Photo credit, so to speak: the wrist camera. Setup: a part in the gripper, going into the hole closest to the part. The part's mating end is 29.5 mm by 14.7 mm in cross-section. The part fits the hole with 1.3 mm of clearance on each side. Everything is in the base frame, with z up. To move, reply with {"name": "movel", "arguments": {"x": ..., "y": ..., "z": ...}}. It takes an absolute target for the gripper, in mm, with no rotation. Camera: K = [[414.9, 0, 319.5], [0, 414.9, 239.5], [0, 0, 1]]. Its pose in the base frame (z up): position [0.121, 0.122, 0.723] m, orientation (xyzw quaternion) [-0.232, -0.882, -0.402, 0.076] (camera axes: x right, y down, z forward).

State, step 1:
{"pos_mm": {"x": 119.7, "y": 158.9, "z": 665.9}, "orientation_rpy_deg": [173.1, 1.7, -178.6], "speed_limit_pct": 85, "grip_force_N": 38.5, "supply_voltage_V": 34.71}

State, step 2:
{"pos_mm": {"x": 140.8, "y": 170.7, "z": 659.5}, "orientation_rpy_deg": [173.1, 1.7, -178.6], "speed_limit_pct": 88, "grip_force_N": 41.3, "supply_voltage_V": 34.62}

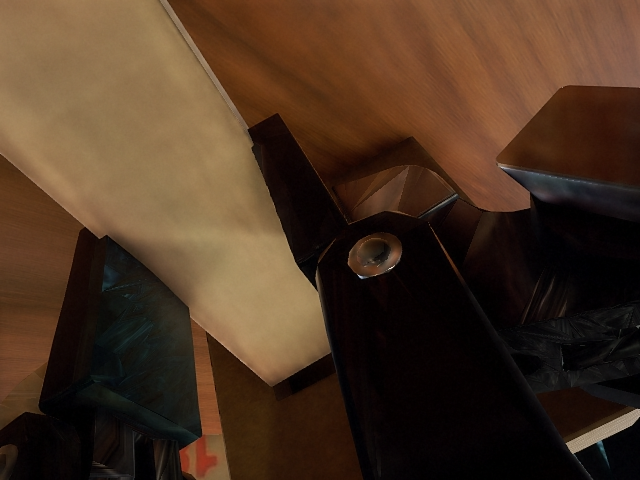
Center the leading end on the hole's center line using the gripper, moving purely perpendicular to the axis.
{"name": "movel", "arguments": {"x": 139.8, "y": 170.7, "z": 661.2}}
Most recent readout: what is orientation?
[173.1, 1.7, -178.6]
